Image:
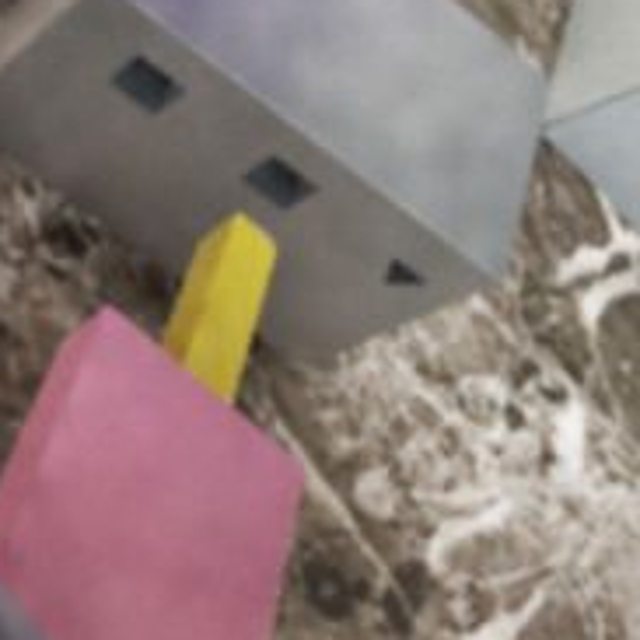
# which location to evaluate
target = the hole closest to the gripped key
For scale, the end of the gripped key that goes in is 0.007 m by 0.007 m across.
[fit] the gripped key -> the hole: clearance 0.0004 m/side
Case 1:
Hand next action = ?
Swing the gripped key's rear end 2° to the left and 19° further from the camera, pivoting on its leading end. Move the gripped key 2.1 mm to the right and 5.3 mm further from the camera. Then guide it straight in.
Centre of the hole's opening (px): x=278, y=183
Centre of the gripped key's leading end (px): x=241, y=233
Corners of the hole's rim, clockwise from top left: x=238, y=177, x=273, y=155, x=320, y=190, x=283, y=210
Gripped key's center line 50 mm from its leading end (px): x=140, y=538
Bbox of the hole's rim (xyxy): [238, 155, 320, 210]
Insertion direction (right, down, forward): [0.30, -0.71, 0.63]
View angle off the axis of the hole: 53°
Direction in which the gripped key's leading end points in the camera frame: [0.19, -0.50, 0.85]

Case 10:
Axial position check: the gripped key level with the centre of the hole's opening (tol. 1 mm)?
No
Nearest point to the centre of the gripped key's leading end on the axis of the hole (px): x=248, y=261
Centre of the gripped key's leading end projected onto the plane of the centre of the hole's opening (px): x=272, y=154
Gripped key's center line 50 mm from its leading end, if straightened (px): x=90, y=616
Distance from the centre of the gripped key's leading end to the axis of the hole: 5.6 mm
